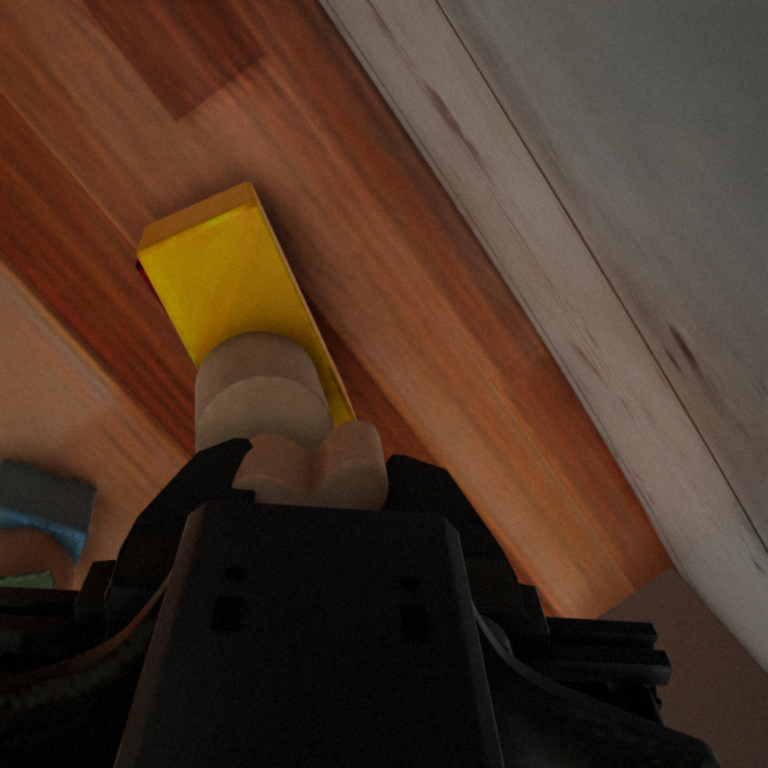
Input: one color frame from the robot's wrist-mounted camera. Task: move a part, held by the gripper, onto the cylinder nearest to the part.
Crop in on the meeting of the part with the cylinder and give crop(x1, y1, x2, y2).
crop(80, 240, 420, 580)
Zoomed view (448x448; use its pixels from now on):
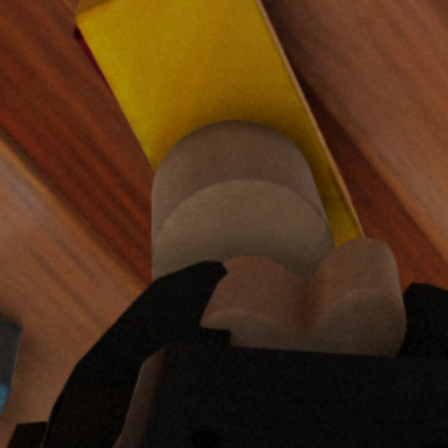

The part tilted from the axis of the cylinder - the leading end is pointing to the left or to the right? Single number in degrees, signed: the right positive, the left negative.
6.1

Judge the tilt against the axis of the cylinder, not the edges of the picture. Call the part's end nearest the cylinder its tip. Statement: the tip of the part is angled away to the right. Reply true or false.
true

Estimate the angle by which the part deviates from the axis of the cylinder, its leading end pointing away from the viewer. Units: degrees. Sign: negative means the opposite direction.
10.4

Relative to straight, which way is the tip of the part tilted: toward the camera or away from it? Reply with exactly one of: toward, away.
away

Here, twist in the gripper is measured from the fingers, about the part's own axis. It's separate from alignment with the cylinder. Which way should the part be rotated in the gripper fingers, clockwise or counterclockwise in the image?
Clockwise

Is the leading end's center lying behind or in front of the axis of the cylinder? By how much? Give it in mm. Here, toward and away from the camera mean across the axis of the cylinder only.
5 mm behind

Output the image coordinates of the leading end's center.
(316, 332)

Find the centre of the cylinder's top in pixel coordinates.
(245, 265)

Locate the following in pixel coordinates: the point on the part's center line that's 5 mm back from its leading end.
(316, 344)

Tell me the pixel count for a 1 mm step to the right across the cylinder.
6.6

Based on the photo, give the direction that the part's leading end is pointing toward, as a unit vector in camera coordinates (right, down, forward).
[-0.05, -0.21, 0.98]

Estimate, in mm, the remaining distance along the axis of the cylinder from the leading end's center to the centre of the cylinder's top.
17 mm

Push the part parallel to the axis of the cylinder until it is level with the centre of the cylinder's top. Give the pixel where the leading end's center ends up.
(303, 283)

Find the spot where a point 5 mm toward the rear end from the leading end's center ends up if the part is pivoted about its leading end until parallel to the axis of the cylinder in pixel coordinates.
(321, 349)

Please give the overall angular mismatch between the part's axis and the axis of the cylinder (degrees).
12.0
